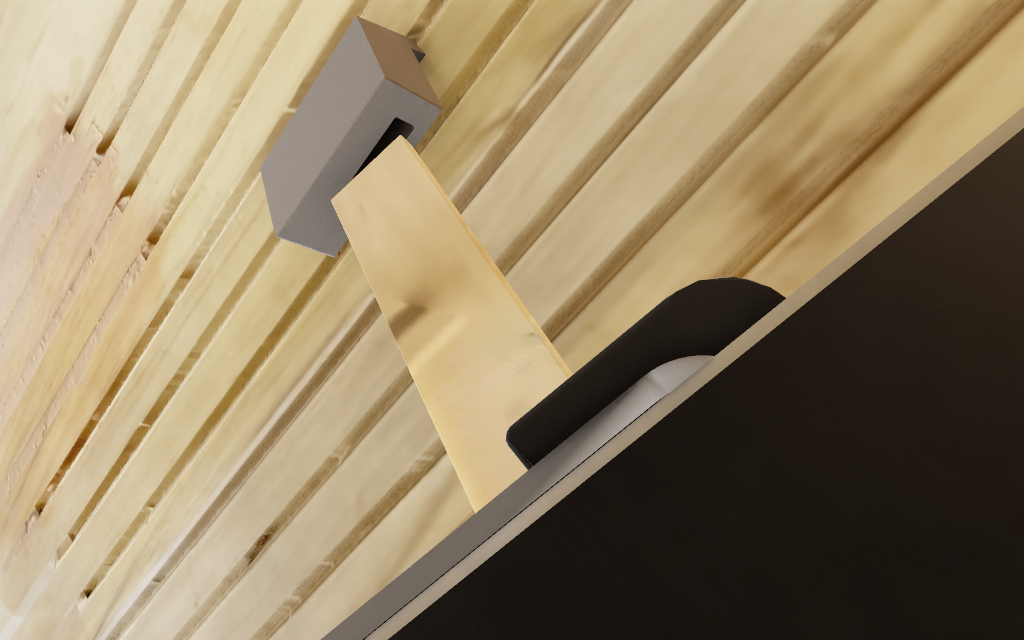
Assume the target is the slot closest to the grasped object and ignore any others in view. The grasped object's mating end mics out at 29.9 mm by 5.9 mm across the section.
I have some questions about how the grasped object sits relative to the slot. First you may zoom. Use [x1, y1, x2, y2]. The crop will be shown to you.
[160, 0, 700, 540]
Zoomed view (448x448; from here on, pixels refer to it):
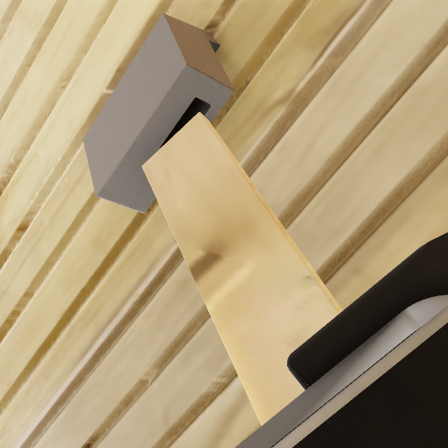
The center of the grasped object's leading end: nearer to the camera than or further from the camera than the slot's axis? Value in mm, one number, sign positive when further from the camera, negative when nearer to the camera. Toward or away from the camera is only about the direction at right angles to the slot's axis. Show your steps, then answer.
Leading end at (175, 143), slot at (182, 131)
Gap along the axis ≈ 23.9 mm
Pushed straight in, it lands at (161, 108)
Its miss has a component of 28.3 px nearer to the camera
Scale that way ≈ 2.12 px/mm
Offset = 28.3 / 2.12 = 13.3 mm
So: -13.3
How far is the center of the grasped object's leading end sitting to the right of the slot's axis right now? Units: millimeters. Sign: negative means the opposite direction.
-4.2
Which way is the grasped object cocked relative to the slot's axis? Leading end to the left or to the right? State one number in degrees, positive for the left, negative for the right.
5
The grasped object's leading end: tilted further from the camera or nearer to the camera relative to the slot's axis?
further
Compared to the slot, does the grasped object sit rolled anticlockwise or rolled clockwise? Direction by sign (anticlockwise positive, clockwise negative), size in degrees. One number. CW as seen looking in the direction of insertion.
-15
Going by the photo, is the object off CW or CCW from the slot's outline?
It's off 15° CW.
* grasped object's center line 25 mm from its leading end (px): (193, 175)
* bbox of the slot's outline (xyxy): [153, 96, 211, 163]
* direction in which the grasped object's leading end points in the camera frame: [-0.38, -0.58, 0.72]
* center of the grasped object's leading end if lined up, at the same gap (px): (195, 166)
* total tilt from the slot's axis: 9 deg
